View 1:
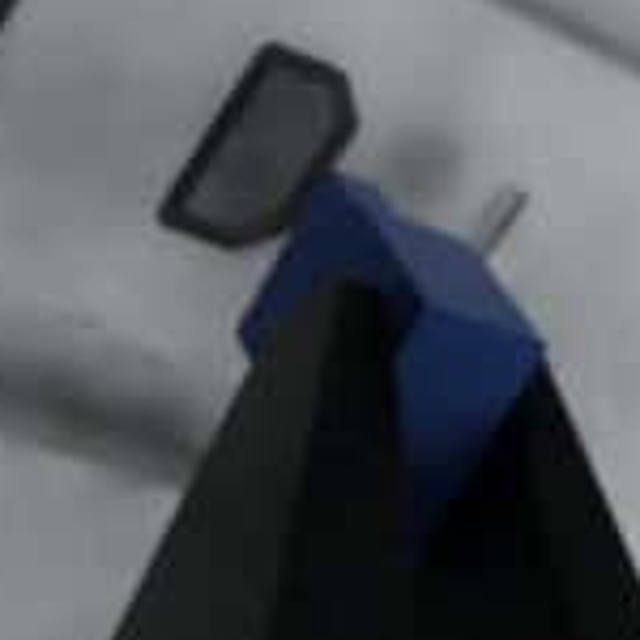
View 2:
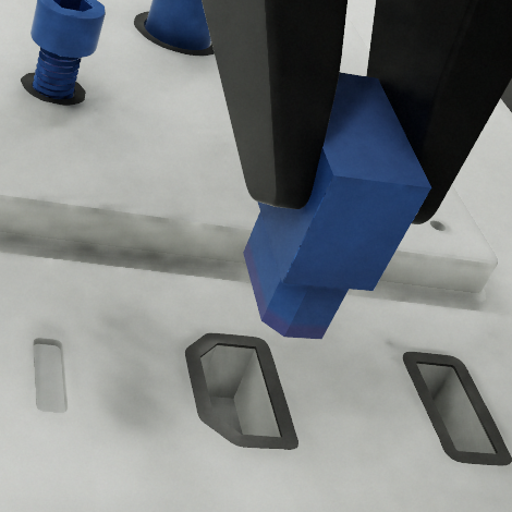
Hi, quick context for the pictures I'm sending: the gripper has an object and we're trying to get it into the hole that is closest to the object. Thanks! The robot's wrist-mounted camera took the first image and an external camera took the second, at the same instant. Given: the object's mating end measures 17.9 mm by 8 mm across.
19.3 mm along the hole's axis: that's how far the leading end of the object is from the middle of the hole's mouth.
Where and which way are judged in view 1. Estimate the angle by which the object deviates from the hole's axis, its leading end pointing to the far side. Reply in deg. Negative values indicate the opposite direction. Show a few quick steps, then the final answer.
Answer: If it were straight, the object would be seen about 37° from end-on
It's seen about 35° from end-on
Its tail end leans 37 - 35 = 2° to the near side, so its leading end points to the far side
=> 2
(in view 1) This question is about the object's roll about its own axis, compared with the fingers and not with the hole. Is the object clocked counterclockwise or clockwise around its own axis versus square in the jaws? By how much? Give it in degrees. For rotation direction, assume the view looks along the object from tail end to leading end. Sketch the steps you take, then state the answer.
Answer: Across its leading end, its midline runs from x=270, y=343 to x=363, y=179
Square in the fingers, that would run from x=270, y=343 to x=363, y=179
So it's rolled about 0°
=> 0°
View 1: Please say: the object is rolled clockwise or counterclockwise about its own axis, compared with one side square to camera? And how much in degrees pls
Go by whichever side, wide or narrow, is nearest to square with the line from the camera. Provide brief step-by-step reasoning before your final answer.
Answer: Across its leading end, its midline runs from x=270, y=343 to x=363, y=179
Square to the camera, that would run from x=232, y=314 to x=399, y=210
So it's rolled about 33° counterclockwise
=> 33° counterclockwise
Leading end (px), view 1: x=316, y=262
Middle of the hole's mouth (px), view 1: x=267, y=155
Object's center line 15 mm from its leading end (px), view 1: x=370, y=352
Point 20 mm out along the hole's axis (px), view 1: x=313, y=267
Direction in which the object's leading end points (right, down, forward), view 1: [-0.33, -0.32, 0.89]
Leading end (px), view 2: x=279, y=288
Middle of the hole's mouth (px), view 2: x=238, y=387
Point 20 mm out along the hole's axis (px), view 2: x=283, y=283
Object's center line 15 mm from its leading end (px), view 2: x=318, y=203
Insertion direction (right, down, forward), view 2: [-0.28, 0.74, 0.61]
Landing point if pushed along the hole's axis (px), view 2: x=235, y=388
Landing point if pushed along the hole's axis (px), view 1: x=271, y=154
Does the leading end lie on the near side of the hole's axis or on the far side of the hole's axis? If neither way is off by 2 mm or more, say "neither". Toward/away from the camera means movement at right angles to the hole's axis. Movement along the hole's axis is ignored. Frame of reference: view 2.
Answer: neither
